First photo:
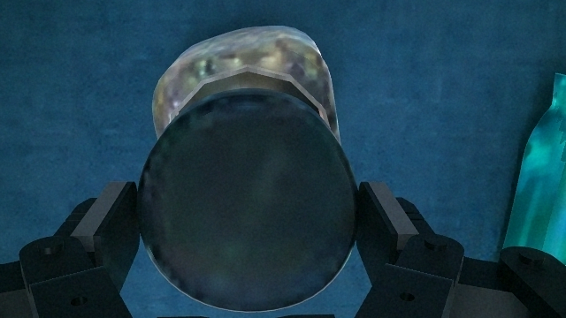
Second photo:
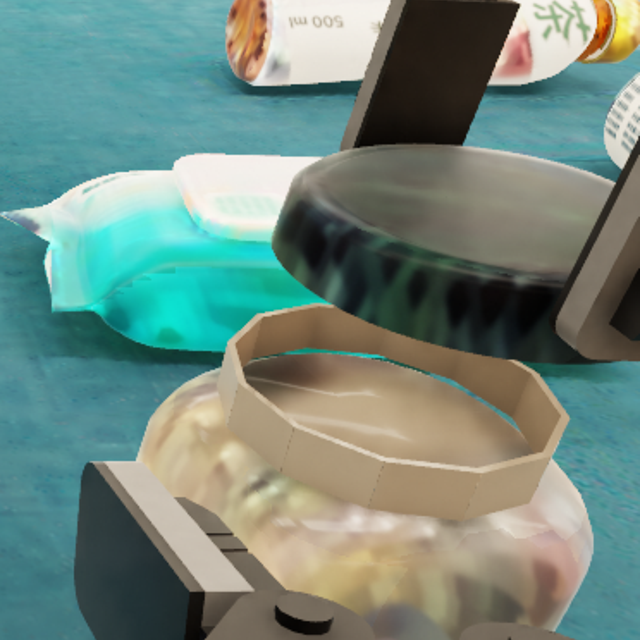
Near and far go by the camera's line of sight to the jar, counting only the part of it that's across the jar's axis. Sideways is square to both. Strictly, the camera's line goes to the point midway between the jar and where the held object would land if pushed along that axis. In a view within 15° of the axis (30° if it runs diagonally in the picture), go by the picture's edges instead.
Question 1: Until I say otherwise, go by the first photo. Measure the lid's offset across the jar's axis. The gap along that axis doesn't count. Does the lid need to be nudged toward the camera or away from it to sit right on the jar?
Toward it
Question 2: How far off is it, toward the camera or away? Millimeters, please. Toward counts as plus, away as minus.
-6.7 mm
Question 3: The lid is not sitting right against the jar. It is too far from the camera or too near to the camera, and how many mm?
Too far from the camera, by 6.7 mm.
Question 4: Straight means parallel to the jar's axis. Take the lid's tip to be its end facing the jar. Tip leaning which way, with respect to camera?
Toward the camera.
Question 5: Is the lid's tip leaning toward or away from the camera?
It's leaning toward the camera.
